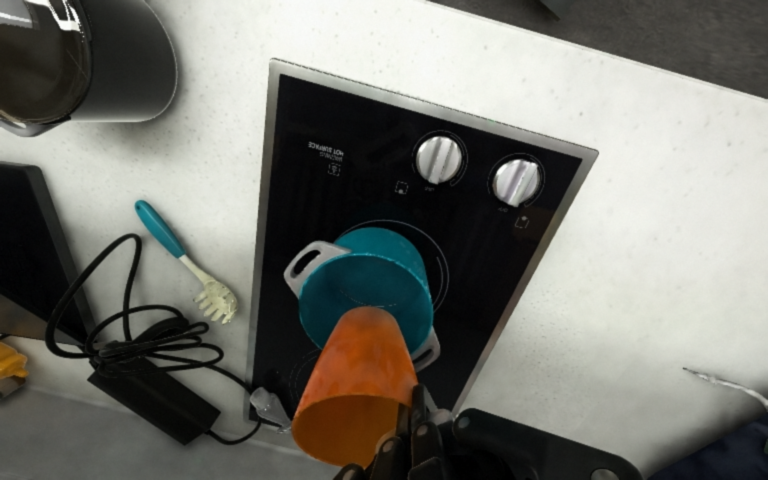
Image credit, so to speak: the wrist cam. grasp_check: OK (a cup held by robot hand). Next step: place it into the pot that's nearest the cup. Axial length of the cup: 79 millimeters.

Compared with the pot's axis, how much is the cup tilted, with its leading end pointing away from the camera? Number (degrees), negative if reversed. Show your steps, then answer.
Leading end at (368, 328)
50 mm back along its center line: (363, 386)
If it were straight, that would be at (357, 380)
The difference has a component of 5.4 px further from the camera
At about 1.1 px/mm, that's 5.4 / 1.1 = 4.9 mm
Its rear end leans asin(4.9 / 50) = 6° that way, so its leading end points nearer to the camera
Answer: -6

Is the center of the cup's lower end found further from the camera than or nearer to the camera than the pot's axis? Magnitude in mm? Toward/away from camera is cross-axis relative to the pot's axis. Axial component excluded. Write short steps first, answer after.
Leading end at (368, 328), pot at (364, 315)
Gap along the axis ≈ 5.7 mm
Pushed straight in, it lands at (368, 324)
Its miss has a component of 8.1 px further from the camera
Scale that way ≈ 0.97 px/mm
Offset = 8.1 / 0.97 = 8.4 mm
Answer: 8.4 mm further

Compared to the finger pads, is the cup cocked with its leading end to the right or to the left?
Right

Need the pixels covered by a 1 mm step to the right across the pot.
1.2

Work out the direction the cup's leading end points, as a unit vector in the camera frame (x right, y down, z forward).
[0.00, -0.47, 0.88]
